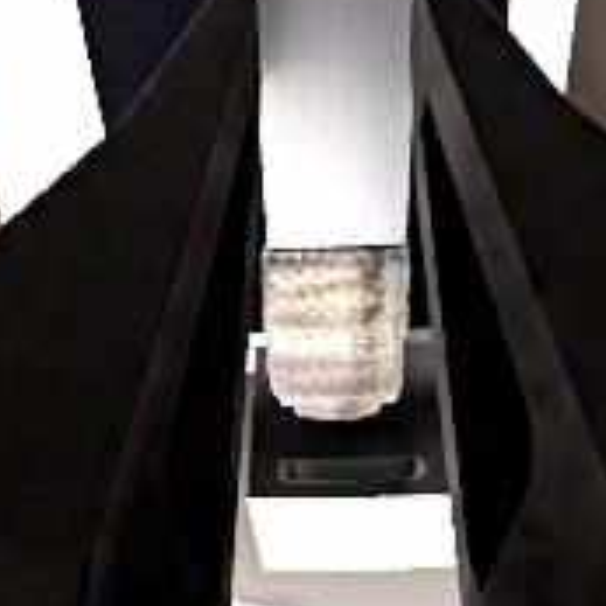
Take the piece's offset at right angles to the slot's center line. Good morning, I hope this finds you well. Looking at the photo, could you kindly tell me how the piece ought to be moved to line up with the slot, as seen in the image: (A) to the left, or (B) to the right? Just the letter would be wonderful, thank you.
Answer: B

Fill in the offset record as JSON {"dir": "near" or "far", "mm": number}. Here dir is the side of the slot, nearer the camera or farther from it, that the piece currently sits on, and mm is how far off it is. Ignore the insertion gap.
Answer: {"dir": "far", "mm": 1.8}

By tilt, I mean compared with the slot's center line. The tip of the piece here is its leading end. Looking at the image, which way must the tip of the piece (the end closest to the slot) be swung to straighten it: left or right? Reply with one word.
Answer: right

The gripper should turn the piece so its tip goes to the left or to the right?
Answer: So the tip goes to the right.
